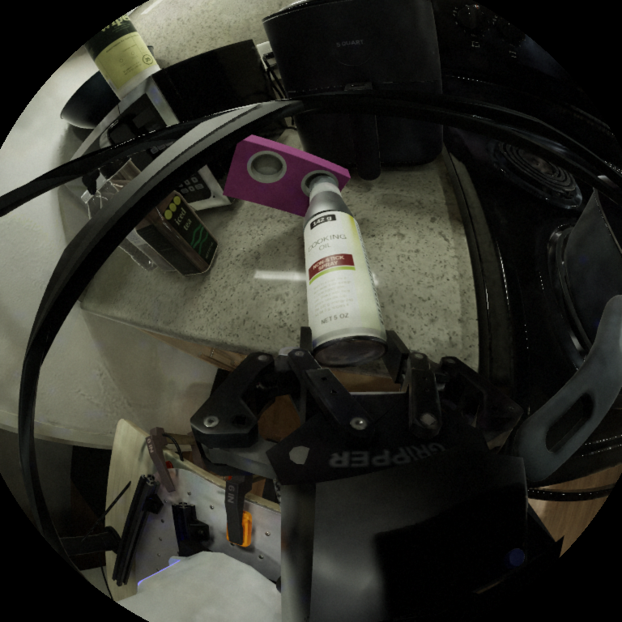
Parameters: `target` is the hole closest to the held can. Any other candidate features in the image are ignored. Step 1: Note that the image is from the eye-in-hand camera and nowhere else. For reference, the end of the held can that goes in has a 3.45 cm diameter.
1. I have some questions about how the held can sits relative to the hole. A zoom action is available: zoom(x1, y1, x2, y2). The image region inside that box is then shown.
zoom(250, 160, 390, 300)
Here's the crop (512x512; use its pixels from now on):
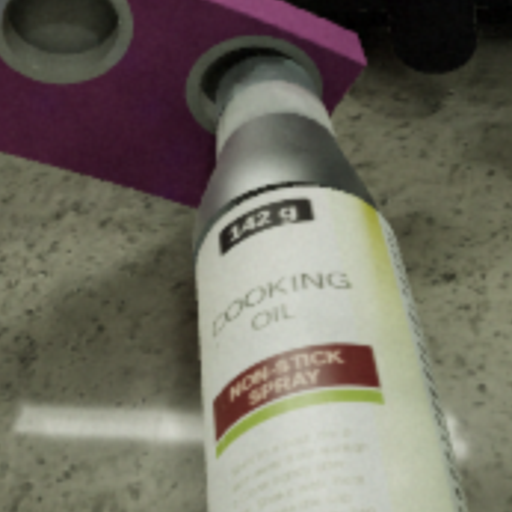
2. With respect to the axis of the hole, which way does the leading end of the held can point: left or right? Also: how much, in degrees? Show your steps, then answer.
Leading end at x=266, y=96
50 mm back along its center line: x=281, y=179
If it were straight, that would be at x=278, y=189
The difference has a component of 3.7 px right
At about 3.43 px/mm, that's 3.7 / 3.43 = 1.1 mm
Its rear end leans asin(1.1 / 50) = 1° that way, so its leading end points left
So: left, 1 deg
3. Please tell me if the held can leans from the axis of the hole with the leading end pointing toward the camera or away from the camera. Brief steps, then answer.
If it were straight, the held can would be seen about 34° from end-on
It's seen about 30° from end-on
Its rear end leans 34 - 30 = 4° toward the camera, so its leading end points away from the camera
So: away
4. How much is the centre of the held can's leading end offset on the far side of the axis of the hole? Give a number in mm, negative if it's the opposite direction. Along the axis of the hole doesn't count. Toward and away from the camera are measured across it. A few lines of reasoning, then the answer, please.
Leading end at x=266, y=96, hole at x=254, y=92
Gap along the axis ≈ 1.2 mm
Pushed straight in, it lands at x=265, y=94
Its miss has a component of 3.8 px away from the camera
Scale that way ≈ 2.42 px/mm
Offset = 3.8 / 2.42 = 1.6 mm
So: 1.6
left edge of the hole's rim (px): x=199, y=99
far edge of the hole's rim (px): x=260, y=135
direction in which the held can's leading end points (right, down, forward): [-0.05, -0.86, 0.51]
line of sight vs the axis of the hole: 33 deg
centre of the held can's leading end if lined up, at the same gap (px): x=254, y=93
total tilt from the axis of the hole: 4 deg
